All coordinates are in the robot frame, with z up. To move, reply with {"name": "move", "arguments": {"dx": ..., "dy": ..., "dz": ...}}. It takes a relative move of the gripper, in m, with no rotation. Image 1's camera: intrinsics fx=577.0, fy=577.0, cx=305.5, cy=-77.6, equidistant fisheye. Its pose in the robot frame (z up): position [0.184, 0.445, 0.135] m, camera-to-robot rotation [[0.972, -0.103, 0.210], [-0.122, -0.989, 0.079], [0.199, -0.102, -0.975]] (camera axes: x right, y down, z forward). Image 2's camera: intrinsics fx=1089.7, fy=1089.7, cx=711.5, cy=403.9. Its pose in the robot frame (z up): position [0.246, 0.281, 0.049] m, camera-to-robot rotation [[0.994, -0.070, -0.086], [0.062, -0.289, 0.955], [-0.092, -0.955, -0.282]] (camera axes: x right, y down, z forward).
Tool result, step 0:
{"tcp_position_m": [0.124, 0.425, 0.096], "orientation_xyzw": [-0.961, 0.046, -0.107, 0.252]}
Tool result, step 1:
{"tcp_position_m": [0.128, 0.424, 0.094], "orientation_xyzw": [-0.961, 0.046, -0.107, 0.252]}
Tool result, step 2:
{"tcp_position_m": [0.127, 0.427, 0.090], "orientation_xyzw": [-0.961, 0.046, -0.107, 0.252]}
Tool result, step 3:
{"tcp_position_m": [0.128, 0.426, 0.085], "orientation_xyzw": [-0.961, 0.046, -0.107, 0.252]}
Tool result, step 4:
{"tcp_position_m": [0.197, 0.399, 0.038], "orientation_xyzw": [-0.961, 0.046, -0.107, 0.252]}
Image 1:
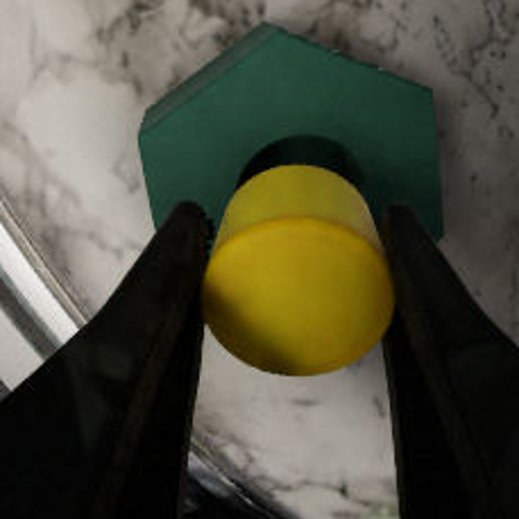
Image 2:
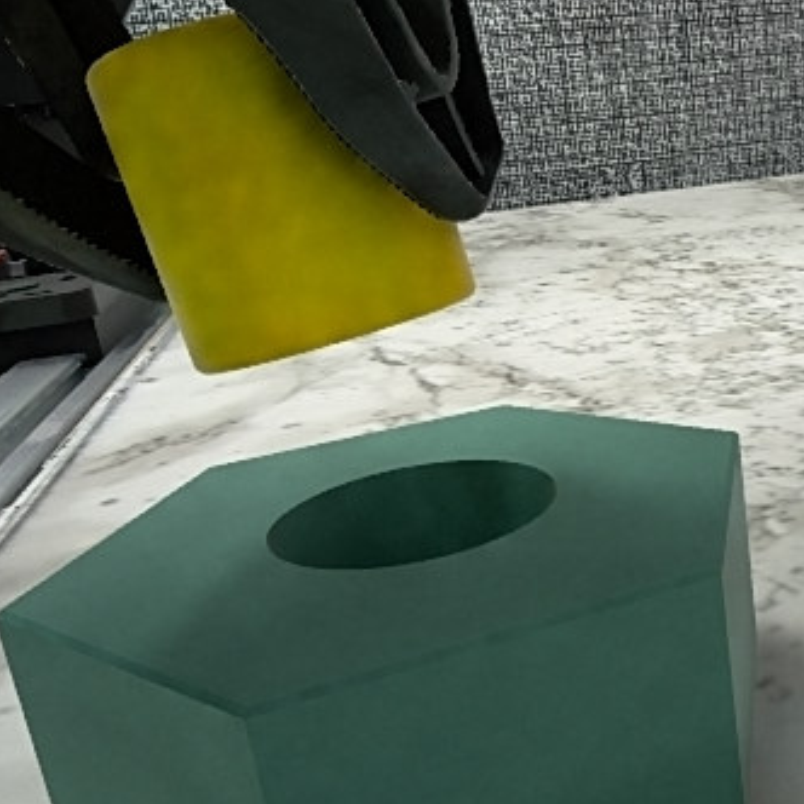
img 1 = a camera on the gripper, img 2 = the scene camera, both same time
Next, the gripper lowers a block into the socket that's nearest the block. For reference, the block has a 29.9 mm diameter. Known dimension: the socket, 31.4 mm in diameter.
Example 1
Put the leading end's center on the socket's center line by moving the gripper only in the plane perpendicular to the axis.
{"name": "move", "arguments": {"dx": 0.005, "dy": -0.001, "dz": 0.000}}
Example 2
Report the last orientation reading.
[-0.961, 0.046, -0.107, 0.252]
